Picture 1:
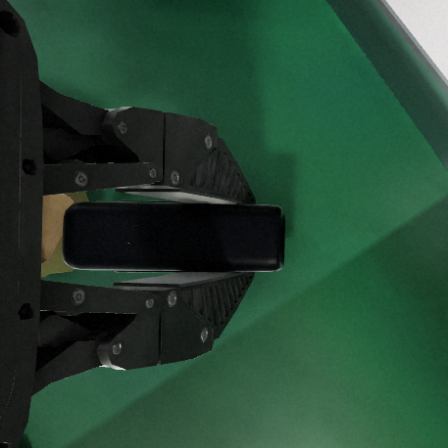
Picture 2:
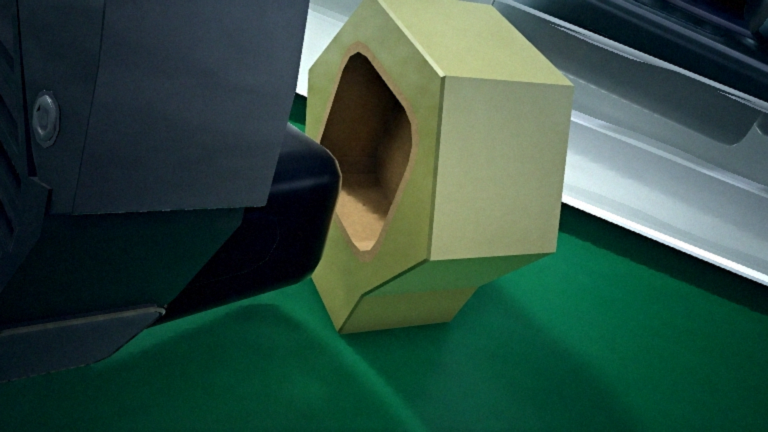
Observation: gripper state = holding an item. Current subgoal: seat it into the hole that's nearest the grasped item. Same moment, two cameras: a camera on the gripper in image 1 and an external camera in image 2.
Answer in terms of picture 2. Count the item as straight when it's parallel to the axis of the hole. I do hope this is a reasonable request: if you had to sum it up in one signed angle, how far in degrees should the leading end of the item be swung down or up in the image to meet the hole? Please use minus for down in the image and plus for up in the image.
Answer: -7.1°

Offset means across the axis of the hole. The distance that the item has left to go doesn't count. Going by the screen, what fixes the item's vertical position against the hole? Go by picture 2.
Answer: Bring it higher

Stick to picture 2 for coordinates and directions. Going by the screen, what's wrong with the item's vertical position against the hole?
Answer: It's low

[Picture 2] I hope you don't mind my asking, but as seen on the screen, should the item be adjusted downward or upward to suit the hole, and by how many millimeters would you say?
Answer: Upward, 8.7 mm

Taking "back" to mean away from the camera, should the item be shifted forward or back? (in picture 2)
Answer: forward

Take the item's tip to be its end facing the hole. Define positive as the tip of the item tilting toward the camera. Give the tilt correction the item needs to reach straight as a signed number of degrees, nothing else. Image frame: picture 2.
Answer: 16.5

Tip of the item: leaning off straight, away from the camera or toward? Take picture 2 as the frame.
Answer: Away

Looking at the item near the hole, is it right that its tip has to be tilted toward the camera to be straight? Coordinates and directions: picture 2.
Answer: Yes

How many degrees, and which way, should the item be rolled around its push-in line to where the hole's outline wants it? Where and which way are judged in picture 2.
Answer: 8.8° clockwise.

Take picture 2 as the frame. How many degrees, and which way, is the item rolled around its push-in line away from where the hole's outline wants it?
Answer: 8.8° counterclockwise.

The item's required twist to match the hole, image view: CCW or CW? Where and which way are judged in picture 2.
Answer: CW
